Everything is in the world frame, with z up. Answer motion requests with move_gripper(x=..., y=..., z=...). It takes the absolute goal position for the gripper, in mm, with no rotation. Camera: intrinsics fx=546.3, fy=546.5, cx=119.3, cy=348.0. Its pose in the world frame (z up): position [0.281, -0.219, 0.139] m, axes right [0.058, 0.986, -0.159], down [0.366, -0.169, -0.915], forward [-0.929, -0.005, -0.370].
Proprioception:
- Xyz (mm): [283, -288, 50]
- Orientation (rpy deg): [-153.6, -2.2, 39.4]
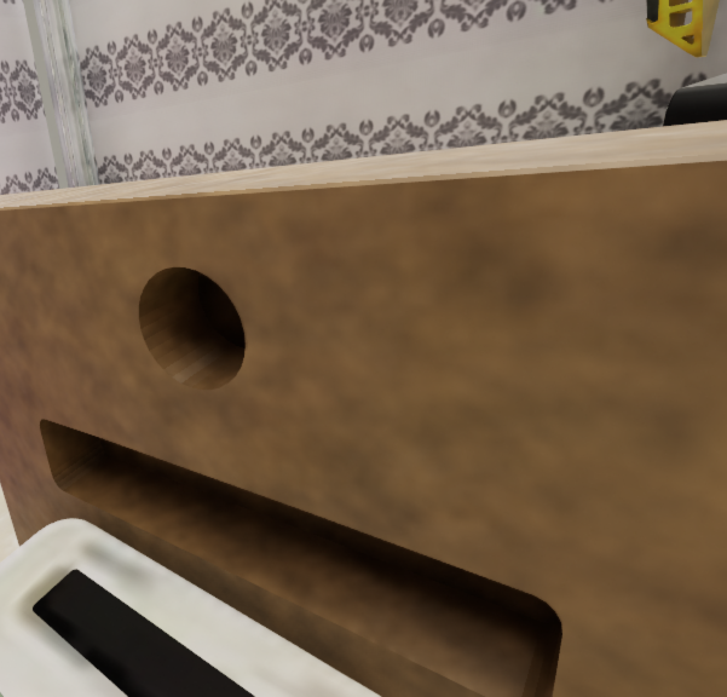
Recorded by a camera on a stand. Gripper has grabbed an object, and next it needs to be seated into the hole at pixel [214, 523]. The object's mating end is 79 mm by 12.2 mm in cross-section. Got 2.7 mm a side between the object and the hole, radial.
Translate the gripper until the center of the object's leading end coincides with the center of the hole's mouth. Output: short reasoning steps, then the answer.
Now at [283, -288, 50]
Move by [-5, 1, 14]
x: 283 - 5 = 278
y: -288 + 1 = -287
z: 50 + 14 = 64
Answer: move_gripper(x=278, y=-287, z=64)
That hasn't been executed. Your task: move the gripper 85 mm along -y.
move_gripper(x=283, y=-373, z=50)
